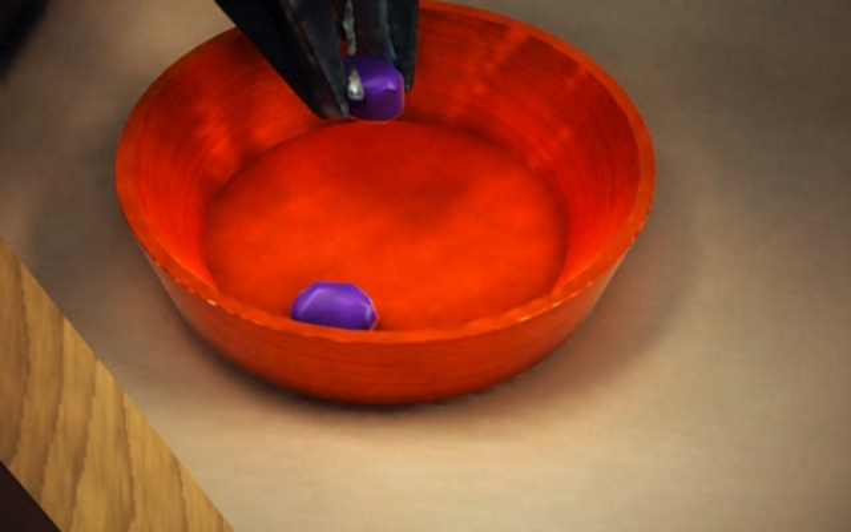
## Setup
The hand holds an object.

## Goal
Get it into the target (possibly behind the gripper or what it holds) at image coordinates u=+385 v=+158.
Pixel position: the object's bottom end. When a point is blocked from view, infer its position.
[367, 111]

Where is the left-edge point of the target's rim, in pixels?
[132, 158]

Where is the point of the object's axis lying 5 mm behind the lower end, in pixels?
[366, 86]

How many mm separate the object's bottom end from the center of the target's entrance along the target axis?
6 mm

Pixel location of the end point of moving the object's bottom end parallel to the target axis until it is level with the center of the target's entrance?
[367, 137]

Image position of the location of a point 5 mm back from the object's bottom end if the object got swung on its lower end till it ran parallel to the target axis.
[366, 88]

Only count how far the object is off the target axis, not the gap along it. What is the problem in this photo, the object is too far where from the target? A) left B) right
A

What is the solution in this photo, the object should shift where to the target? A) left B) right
B

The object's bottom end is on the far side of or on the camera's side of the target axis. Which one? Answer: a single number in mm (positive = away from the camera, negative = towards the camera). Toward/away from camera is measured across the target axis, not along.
6

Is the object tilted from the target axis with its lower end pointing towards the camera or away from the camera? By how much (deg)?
9 degrees towards

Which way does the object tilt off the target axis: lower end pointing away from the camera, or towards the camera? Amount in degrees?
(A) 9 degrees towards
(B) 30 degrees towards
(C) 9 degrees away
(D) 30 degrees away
A
